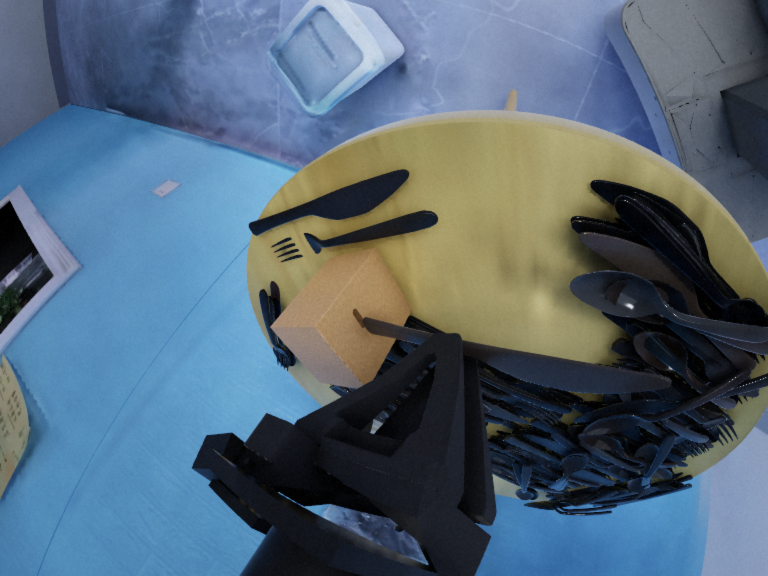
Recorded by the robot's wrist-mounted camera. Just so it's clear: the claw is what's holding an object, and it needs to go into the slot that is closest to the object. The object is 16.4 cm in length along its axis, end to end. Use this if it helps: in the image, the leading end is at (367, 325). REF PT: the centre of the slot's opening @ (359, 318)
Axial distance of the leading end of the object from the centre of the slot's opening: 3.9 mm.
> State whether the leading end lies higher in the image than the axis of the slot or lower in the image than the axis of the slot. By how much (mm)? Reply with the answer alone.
lower, 4.3 mm
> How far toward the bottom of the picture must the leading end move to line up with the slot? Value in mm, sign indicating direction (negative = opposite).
-4.3
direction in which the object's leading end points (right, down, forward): [-0.65, -0.06, 0.76]
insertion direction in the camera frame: [-0.77, 0.09, 0.63]
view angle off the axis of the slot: 46 deg
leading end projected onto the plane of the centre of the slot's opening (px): (362, 325)
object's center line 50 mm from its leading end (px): (427, 339)
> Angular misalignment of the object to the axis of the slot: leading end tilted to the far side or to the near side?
far side
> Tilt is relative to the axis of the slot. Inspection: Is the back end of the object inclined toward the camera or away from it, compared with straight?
The back end is inclined 10° toward the camera.
